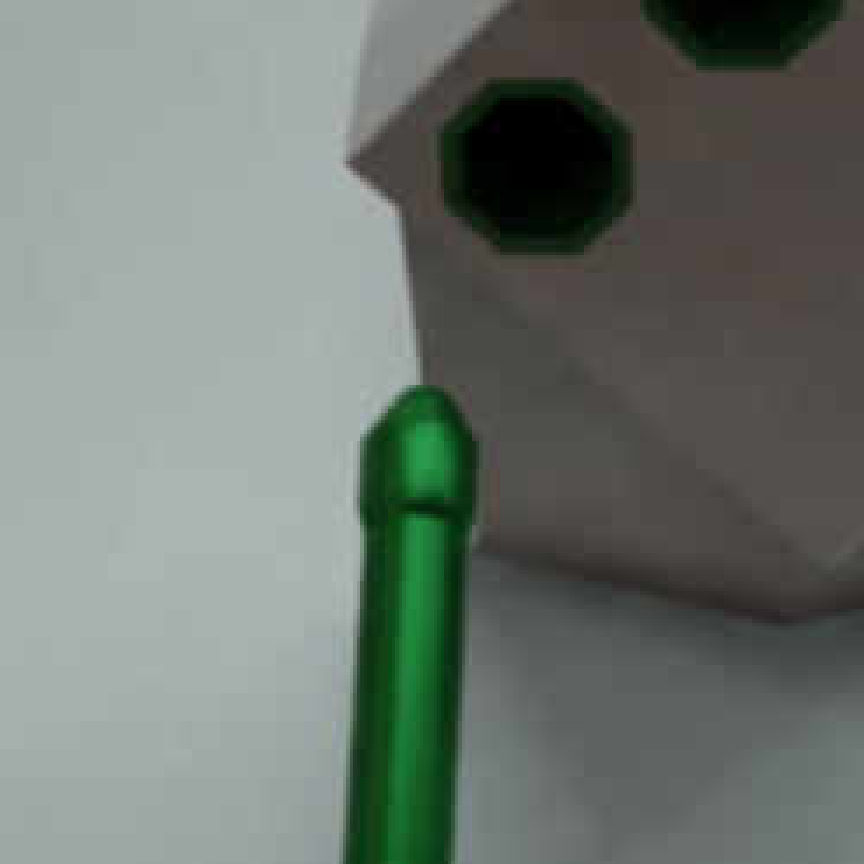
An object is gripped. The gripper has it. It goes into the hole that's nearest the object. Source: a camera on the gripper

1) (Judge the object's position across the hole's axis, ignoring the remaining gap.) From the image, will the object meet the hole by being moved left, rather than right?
No
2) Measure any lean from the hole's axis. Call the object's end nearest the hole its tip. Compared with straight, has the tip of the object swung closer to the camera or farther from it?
closer
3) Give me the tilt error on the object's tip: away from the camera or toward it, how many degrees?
Toward the camera, 24°
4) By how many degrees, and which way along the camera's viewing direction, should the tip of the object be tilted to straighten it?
24° away from the camera
